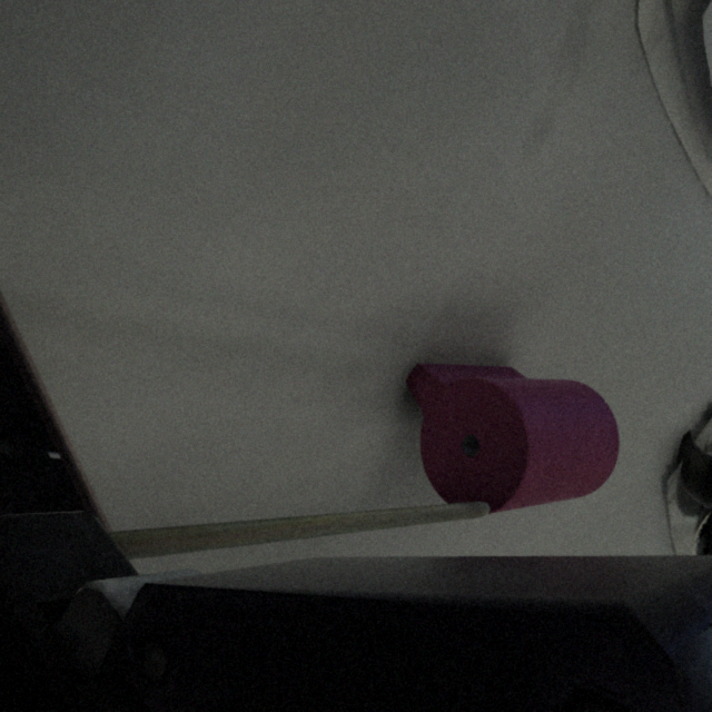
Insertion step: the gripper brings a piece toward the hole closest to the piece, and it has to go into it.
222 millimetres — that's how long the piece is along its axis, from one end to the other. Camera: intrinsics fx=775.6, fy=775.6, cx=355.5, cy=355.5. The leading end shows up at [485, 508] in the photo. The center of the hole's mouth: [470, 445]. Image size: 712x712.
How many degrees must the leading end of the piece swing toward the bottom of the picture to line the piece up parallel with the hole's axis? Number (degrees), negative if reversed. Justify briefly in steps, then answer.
Leading end at [485, 508]
50 mm back along its center line: [374, 520]
If it were straight, that would be at [363, 529]
The difference has a component of 8.8 px toward the top of the picture
At about 4.16 px/mm, that's 8.8 / 4.16 = 2.1 mm
Its back end leans asin(2.1 / 50) = 2° that way, so its leading end points toward the bottom of the picture
Answer: -2
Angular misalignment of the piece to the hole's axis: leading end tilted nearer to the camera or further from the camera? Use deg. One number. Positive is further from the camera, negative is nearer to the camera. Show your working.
Leading end at [485, 508]
50 mm back along its center line: [374, 520]
If it were straight, that would be at [363, 529]
The difference has a component of 11.6 px nearer to the camera
At about 2.84 px/mm, that's 11.6 / 2.84 = 4.1 mm
Its back end leans asin(4.1 / 50) = 5° that way, so its leading end points further from the camera
Answer: 5
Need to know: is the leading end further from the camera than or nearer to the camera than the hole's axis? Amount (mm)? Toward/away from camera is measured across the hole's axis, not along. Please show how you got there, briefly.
Leading end at [485, 508], hole at [470, 445]
Gap along the axis ≈ 0.8 mm
Pushed straight in, it lands at [487, 508]
Its miss has a component of 7.3 px nearer to the camera
Scale that way ≈ 2.71 px/mm
Offset = 7.3 / 2.71 = 2.7 mm
Answer: nearer, 2.7 mm
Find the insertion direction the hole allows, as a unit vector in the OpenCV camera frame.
[0.72, 0.03, 0.69]
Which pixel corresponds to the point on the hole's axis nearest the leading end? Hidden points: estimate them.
[468, 445]
